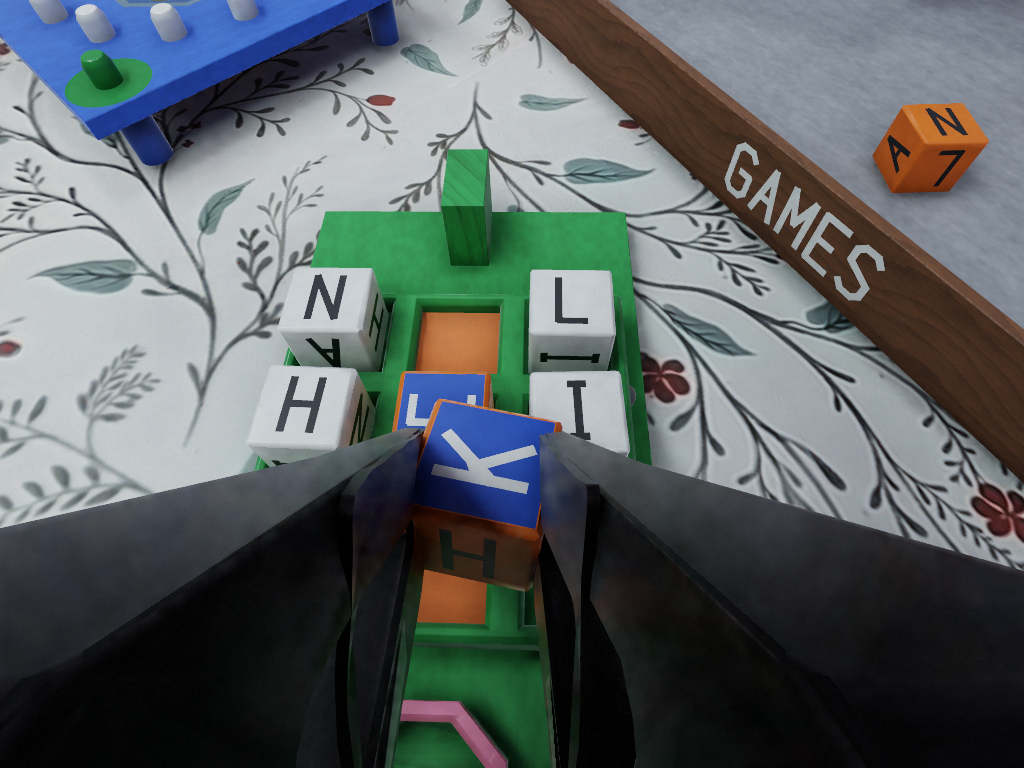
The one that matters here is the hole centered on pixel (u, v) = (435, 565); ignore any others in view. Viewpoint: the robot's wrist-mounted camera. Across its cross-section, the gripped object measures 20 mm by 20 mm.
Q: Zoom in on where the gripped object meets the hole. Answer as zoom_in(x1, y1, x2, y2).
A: zoom_in(280, 368, 680, 768)
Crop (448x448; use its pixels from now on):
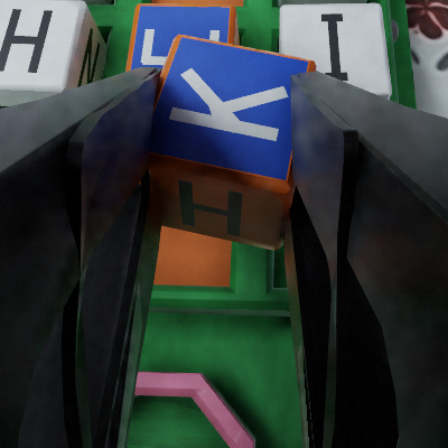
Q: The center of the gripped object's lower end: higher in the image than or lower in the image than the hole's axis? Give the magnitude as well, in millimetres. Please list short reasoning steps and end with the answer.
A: Bottom at (227,175), hole at (173,221)
Gap along the axis ≈ 26.4 mm
Pushed straight in, it lands at (236,216)
Its miss has a component of 4.2 px up in the image
Scale that way ≈ 5.5 px/mm
Offset = 4.2 / 5.5 = 0.8 mm
=> Higher, 0.8 mm
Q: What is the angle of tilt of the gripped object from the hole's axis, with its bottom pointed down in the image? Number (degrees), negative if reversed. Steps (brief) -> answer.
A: Bottom at (227,175)
20 mm back along its center line: (229,102)
If it were straight, that would be at (216,127)
The difference has a component of 25.8 px up in the image
At about 7.53 px/mm, that's 25.8 / 7.53 = 3.4 mm
Its back end leans asin(3.4 / 20) = 10° that way, so its bottom points down in the image
=> 10
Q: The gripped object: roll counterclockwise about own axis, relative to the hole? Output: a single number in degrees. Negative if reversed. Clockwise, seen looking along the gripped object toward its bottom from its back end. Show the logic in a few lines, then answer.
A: Across its bottom, its midline runs from (163,161) to (292,189)
Matched to the hole, that would run from (160,172) to (293,178)
So it's rolled about 10° clockwise
=> -10
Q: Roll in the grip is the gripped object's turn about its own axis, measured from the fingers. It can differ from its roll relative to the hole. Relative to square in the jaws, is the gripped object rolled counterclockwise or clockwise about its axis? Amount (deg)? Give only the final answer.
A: Clockwise, 12 degrees
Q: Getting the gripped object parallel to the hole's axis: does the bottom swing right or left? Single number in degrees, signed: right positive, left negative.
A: 4
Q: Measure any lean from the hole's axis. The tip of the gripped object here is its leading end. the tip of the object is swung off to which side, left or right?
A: left
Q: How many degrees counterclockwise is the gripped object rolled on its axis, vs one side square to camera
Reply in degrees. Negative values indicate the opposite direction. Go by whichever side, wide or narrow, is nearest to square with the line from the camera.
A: -12
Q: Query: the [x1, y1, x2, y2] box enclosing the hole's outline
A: [101, 158, 239, 290]
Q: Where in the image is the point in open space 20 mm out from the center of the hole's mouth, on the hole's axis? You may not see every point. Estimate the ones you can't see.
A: (156,192)
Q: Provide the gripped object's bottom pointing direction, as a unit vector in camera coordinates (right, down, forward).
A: [-0.05, 0.65, 0.76]
